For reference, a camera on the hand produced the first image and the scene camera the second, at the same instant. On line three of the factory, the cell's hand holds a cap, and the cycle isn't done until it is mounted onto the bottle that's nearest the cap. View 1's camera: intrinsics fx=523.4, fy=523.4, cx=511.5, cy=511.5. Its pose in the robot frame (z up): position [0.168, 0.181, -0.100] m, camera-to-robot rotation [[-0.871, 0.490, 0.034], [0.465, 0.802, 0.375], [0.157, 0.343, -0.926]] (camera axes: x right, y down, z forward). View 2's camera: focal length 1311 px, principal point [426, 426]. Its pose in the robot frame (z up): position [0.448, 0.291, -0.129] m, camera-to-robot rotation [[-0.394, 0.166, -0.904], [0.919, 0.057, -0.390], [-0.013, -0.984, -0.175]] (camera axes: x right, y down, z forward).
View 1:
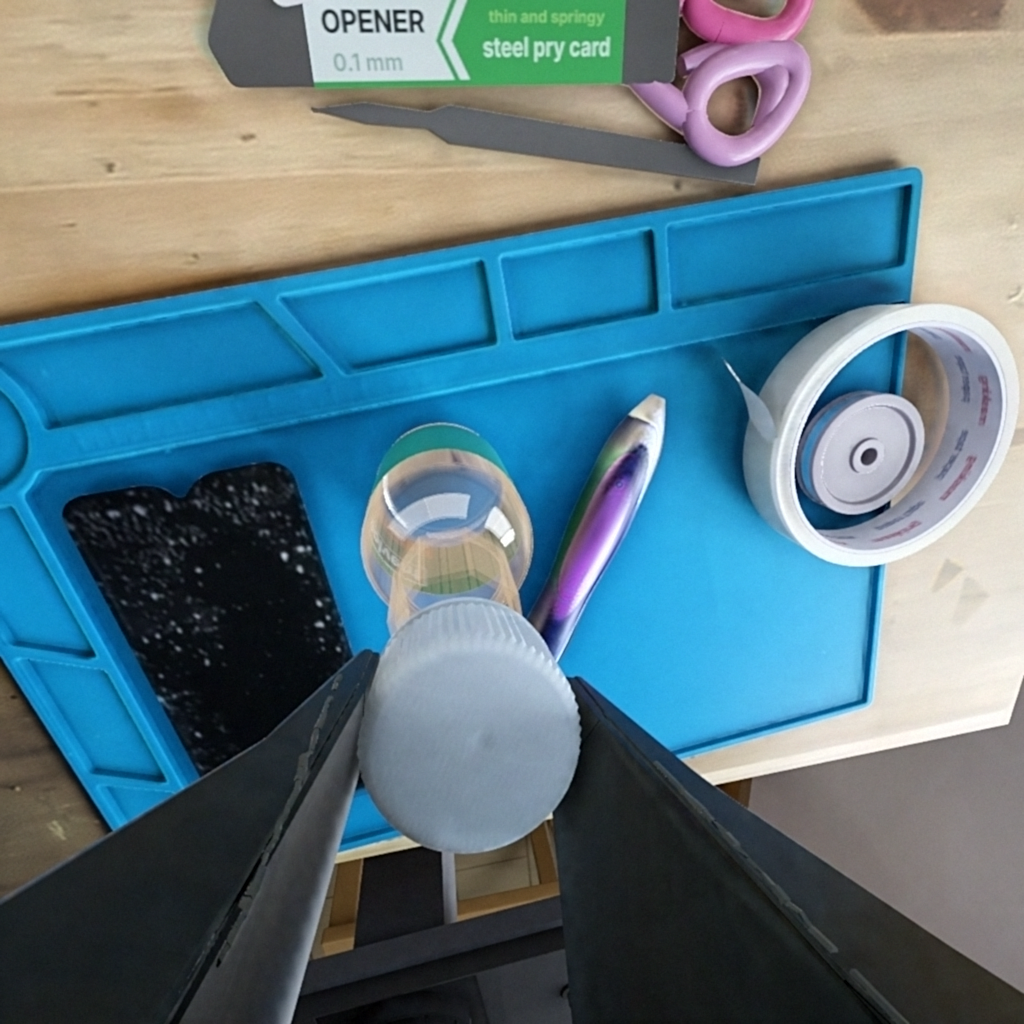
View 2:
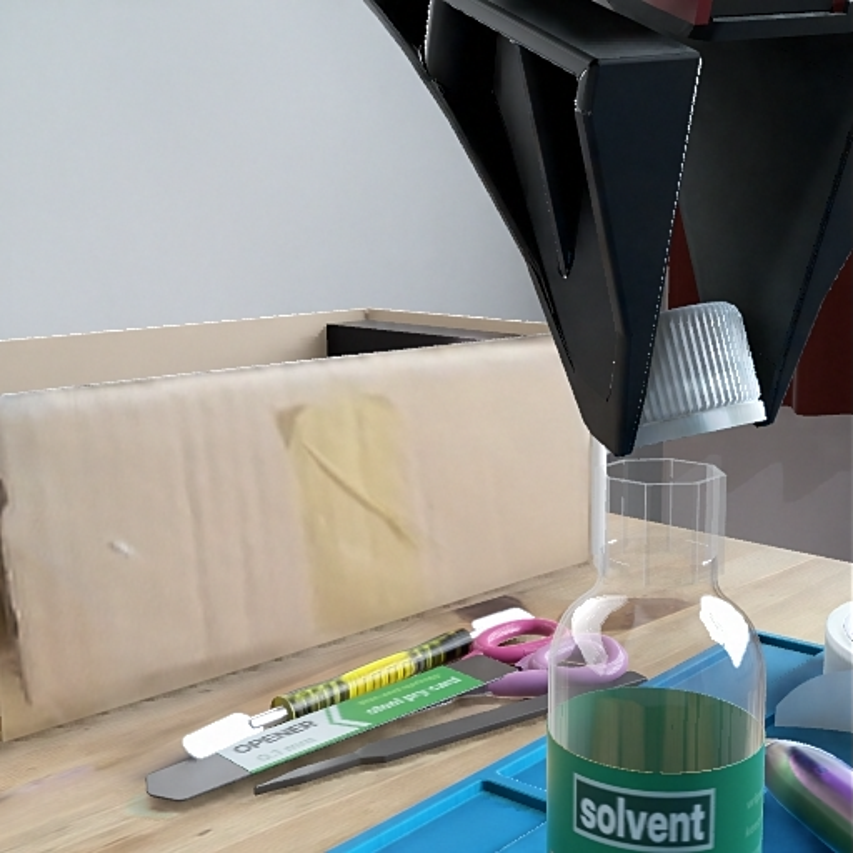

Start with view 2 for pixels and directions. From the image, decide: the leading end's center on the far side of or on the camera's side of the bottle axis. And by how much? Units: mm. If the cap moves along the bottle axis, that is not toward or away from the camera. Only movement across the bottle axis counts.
3.6 mm to the camera's side
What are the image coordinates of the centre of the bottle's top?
[659, 471]
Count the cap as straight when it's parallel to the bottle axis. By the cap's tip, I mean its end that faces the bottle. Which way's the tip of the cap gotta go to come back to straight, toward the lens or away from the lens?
Away
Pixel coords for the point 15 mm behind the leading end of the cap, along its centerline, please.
[668, 363]
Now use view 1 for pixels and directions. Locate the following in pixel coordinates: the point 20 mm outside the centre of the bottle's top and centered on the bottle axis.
[466, 703]
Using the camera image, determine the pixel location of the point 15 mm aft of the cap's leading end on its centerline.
[469, 721]
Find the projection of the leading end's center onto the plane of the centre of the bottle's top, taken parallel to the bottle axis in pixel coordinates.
[462, 658]
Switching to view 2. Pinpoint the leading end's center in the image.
[685, 437]
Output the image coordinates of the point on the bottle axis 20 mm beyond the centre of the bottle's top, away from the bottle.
[660, 373]
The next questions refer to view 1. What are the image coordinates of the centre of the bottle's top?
[458, 631]
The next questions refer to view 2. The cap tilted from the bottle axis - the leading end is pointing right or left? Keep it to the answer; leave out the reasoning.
Right
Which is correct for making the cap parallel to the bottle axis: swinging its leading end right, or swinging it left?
Left
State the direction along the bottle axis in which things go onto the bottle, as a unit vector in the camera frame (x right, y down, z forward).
[0.01, 0.98, 0.18]
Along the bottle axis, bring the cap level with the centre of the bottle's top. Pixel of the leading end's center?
[684, 475]
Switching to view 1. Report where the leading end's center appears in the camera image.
[465, 684]
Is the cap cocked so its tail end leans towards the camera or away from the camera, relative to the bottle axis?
Towards
